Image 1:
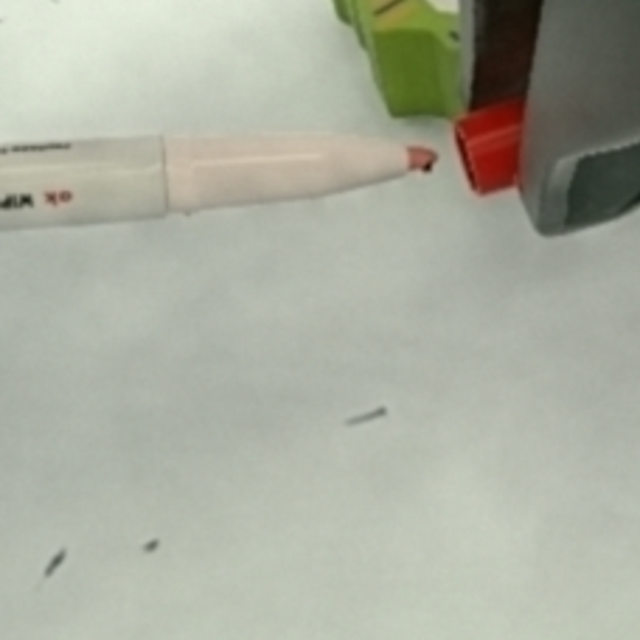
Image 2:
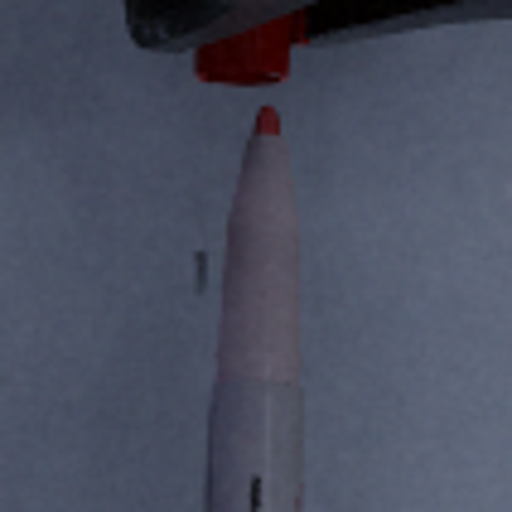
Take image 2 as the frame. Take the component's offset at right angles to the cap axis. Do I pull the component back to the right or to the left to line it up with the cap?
left
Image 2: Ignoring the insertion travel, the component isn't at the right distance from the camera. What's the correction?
Move it farther from the camera.
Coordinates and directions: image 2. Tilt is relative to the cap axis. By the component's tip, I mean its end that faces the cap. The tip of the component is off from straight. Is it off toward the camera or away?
away
